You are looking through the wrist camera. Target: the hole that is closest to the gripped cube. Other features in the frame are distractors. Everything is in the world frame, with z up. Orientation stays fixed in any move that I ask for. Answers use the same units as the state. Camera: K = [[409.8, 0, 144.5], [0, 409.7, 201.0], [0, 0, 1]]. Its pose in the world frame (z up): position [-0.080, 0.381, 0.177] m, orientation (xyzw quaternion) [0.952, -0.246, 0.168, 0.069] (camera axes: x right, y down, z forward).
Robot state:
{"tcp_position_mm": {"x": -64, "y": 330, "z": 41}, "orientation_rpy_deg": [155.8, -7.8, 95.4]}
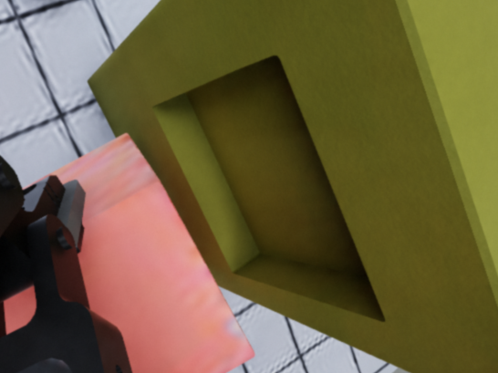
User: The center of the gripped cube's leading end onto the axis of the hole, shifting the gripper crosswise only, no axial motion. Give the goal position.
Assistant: {"x": -64, "y": 339, "z": 69}
